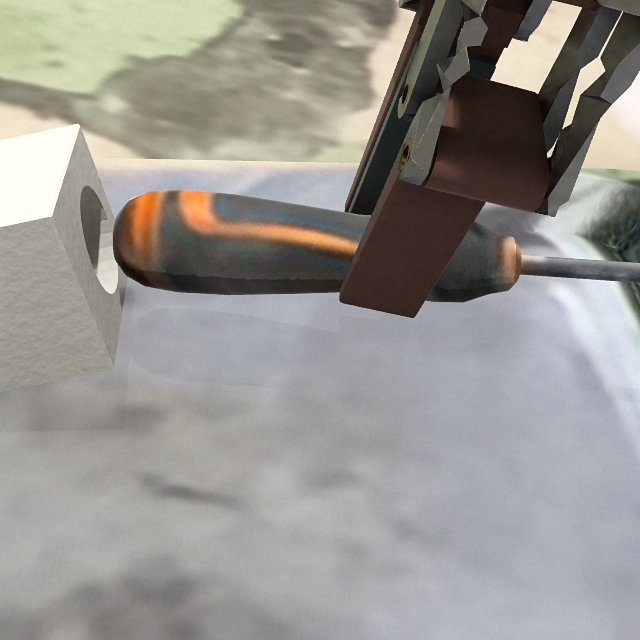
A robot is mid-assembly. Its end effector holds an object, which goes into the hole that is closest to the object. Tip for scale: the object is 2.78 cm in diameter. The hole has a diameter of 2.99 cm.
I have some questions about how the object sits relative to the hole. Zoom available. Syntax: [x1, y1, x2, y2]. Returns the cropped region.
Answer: [0, 30, 390, 420]
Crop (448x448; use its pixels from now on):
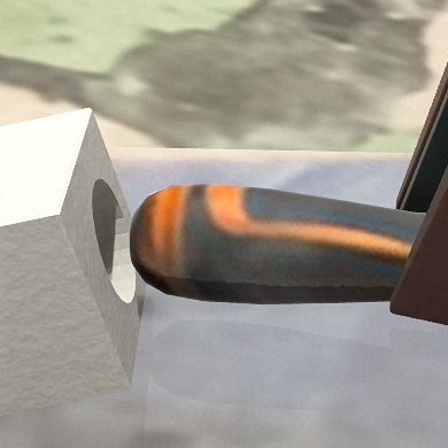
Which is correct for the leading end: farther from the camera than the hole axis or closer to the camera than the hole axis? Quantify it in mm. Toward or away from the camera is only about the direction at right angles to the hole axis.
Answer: 0 mm
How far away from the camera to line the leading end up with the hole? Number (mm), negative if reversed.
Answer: 0
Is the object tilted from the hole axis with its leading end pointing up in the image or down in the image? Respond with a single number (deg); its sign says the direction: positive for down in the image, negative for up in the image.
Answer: -15
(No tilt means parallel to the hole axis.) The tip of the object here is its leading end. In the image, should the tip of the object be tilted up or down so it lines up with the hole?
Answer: down
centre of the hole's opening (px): (114,241)
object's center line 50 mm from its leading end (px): (342,251)
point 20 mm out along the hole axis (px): (196,224)
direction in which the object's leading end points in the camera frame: [-1.00, -0.07, 0.00]
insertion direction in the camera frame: [-0.98, 0.20, 0.03]
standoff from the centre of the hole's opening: 4 mm
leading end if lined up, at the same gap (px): (132,237)
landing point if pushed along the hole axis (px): (114,241)
